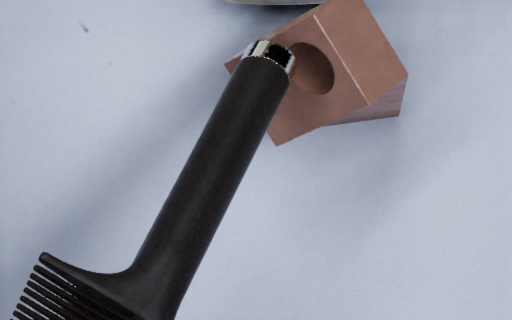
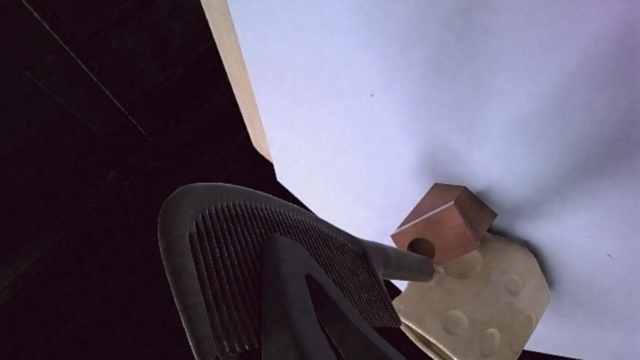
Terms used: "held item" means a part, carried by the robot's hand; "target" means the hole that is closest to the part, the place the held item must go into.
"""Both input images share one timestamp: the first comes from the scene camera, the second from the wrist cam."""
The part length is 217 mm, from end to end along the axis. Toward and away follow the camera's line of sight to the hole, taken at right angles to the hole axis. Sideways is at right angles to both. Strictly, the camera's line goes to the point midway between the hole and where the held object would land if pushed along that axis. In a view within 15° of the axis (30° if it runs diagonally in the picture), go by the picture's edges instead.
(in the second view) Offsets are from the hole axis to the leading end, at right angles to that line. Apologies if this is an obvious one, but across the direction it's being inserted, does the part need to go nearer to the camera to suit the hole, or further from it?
nearer
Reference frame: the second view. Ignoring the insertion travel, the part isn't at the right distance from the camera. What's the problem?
It's too far from the camera.
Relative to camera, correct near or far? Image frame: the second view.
Near
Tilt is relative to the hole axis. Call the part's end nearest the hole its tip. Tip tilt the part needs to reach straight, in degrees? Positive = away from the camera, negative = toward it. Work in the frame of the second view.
-12°
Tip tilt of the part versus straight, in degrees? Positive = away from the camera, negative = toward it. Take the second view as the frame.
+12°
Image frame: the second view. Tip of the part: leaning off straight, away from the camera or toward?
Away
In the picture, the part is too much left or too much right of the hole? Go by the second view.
Too much right
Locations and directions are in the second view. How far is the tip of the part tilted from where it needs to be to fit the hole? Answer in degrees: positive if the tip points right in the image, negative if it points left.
+17°
